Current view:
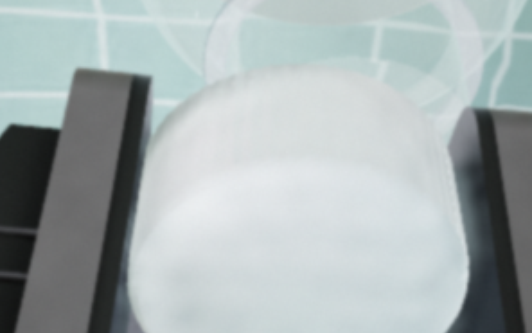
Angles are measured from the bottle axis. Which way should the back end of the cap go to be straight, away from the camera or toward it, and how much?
Away from the camera, 4.1 degrees.

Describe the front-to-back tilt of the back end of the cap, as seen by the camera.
Leaning toward the camera

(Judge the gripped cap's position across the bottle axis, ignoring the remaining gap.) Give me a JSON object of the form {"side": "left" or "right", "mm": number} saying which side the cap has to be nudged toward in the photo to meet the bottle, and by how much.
{"side": "right", "mm": 5}

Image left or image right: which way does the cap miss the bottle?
Image left

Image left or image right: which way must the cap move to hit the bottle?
Image right

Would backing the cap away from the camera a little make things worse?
No

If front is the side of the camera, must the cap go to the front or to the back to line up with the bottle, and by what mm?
To the back, 1 mm.
